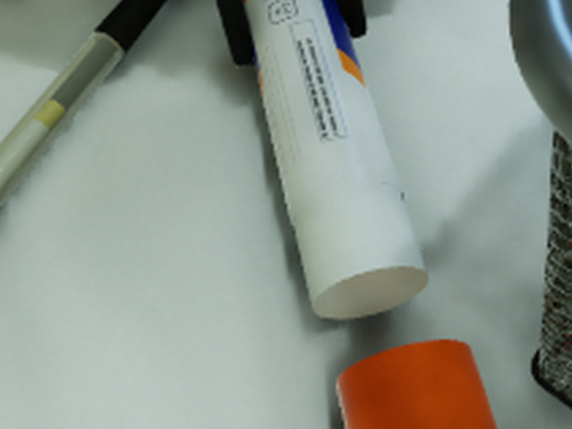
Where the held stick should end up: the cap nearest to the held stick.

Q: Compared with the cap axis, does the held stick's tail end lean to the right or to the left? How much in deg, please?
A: Left, 1°

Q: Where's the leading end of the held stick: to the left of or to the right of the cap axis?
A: Left

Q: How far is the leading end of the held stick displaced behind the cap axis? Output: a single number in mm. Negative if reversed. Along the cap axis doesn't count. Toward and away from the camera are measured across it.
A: -2
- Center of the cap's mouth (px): (403, 366)
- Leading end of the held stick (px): (371, 294)
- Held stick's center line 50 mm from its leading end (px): (318, 105)
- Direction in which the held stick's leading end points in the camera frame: [0.23, 0.82, -0.52]
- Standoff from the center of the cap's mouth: 16 mm
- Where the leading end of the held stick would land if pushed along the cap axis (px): (390, 367)
